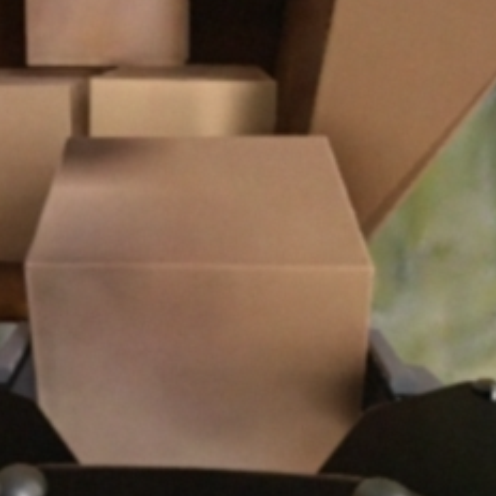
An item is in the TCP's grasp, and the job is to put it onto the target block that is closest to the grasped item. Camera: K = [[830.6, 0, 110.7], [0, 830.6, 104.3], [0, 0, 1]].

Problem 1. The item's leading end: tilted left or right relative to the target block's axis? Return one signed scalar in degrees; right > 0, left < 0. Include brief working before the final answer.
Leading end at (195, 241)
50 mm back along its center line: (196, 379)
If it were straight, that would be at (189, 309)
The difference has a component of 6.9 px right
At about 5.31 px/mm, that's 6.9 / 5.31 = 1.3 mm
Its back end leans asin(1.3 / 50) = 1° that way, so its leading end points left
Answer: -1
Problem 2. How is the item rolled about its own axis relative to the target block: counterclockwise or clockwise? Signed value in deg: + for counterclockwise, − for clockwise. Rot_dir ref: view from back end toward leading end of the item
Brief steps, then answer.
Across its leading end, its midline runs from (74, 240) to (320, 242)
Matched to the target block, that would run from (73, 237) to (320, 245)
So it's rolled about 2° counterclockwise
Answer: 2
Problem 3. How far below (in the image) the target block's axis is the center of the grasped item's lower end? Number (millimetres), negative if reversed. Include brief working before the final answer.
Leading end at (195, 241), target block at (179, 171)
Gap along the axis ≈ 47.0 mm
Pushed straight on, it lands at (198, 202)
Its miss has a component of 30.3 px toward the bottom of the picture
Scale that way ≈ 3.26 px/mm
Offset = 30.3 / 3.26 = 9.3 mm
Answer: 9.3
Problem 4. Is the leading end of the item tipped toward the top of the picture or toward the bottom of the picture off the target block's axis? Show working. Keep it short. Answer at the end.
Leading end at (195, 241)
50 mm back along its center line: (196, 379)
If it were straight, that would be at (189, 309)
The difference has a component of 73.9 px toward the bottom of the picture
At about 5.11 px/mm, that's 73.9 / 5.11 = 14.5 mm
Its back end leans asin(14.5 / 50) = 17° that way, so its leading end points toward the top of the picture
Answer: up
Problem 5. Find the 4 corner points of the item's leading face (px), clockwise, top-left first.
(66, 135), (326, 134), (314, 340), (80, 335)
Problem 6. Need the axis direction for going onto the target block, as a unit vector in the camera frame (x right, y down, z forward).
[0.12, -0.09, 0.99]
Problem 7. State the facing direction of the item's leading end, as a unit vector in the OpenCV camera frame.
[0.09, -0.38, 0.92]
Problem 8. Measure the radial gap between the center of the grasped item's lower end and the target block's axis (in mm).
11.0 mm
